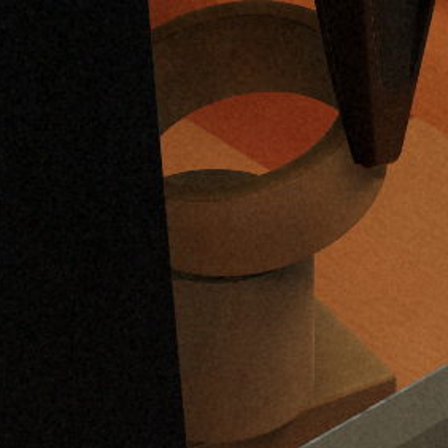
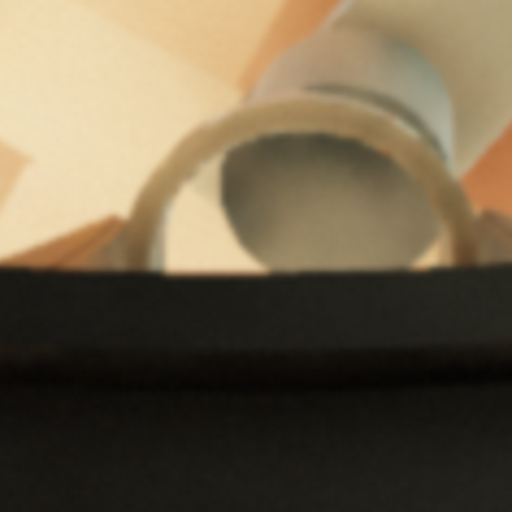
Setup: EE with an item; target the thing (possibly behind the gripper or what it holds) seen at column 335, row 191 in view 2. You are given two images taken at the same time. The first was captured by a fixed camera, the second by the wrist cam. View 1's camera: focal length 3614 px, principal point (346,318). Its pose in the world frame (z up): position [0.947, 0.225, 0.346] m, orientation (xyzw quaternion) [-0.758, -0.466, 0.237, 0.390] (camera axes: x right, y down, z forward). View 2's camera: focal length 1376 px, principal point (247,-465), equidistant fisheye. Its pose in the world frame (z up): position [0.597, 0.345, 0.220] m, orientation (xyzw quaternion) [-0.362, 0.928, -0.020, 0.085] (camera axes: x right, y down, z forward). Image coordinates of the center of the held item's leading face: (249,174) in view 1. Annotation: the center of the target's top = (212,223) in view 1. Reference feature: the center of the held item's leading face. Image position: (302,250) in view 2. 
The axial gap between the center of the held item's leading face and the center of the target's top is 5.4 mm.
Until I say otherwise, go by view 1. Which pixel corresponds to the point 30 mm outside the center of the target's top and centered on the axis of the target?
(208,41)
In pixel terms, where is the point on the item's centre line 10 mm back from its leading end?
(235,123)
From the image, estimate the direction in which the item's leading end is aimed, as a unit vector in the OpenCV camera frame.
[0.17, 0.67, 0.72]
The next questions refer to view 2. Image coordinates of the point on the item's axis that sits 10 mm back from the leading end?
(302,265)
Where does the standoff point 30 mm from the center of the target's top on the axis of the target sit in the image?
(310,294)
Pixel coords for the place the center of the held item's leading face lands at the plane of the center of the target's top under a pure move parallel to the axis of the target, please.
(306,233)
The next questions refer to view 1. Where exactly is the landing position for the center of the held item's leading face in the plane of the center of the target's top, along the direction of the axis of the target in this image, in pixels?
(249,206)
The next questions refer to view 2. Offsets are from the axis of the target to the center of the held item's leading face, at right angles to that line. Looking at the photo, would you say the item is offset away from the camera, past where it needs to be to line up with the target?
Yes
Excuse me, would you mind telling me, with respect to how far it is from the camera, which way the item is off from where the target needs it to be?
Too far from the camera
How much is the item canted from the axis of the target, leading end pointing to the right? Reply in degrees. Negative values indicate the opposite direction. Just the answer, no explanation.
-3
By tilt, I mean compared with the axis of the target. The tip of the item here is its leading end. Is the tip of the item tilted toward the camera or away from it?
away
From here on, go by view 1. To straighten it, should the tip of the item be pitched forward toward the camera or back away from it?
The tip should be pitched forward toward the camera.
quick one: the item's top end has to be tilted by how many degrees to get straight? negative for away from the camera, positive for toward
-11°
